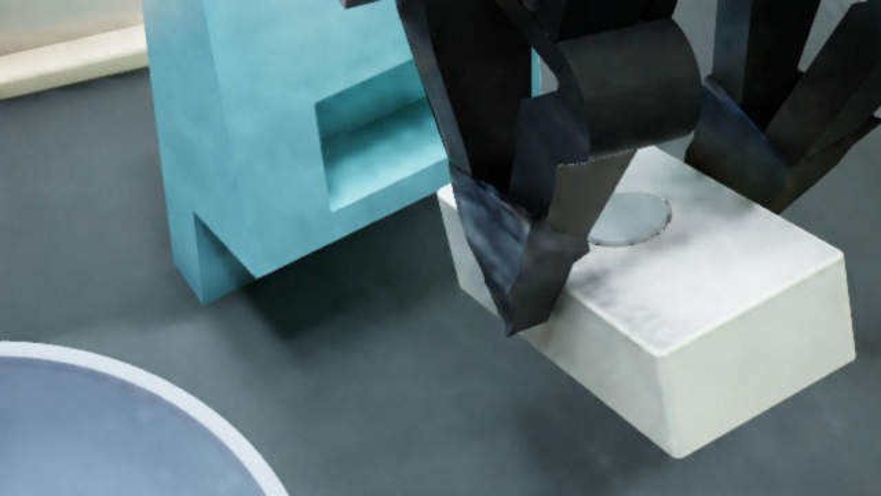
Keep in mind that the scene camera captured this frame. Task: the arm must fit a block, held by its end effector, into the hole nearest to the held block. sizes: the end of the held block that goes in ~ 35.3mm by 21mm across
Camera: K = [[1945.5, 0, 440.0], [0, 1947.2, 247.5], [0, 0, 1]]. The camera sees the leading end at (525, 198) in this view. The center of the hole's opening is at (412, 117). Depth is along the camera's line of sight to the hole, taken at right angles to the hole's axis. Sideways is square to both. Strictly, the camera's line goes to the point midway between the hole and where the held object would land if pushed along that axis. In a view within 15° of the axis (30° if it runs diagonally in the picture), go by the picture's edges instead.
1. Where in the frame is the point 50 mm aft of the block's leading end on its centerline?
(687, 308)
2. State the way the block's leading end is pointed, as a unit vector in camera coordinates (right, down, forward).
[-0.49, -0.38, 0.78]
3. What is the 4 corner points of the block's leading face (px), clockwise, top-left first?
(432, 189), (594, 110), (612, 206), (456, 286)
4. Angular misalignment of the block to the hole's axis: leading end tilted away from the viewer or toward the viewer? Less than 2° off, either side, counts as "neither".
Away
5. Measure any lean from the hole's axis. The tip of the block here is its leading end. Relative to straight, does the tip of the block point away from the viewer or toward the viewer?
away
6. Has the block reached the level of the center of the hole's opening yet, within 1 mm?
No
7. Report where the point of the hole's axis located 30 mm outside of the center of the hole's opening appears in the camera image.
(501, 194)
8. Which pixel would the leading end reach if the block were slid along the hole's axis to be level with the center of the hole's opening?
(424, 111)
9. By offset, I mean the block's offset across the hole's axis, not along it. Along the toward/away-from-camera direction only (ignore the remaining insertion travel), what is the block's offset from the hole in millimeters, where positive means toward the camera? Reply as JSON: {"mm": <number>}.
{"mm": -1.6}
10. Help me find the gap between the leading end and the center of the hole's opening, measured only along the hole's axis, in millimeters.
33.7 mm
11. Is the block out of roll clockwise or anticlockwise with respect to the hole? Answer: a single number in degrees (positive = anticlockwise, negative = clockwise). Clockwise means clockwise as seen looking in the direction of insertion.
1.8
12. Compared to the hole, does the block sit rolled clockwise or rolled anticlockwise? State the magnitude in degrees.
Anticlockwise, 1.8°
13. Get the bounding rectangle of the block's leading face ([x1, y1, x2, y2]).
[432, 110, 612, 286]
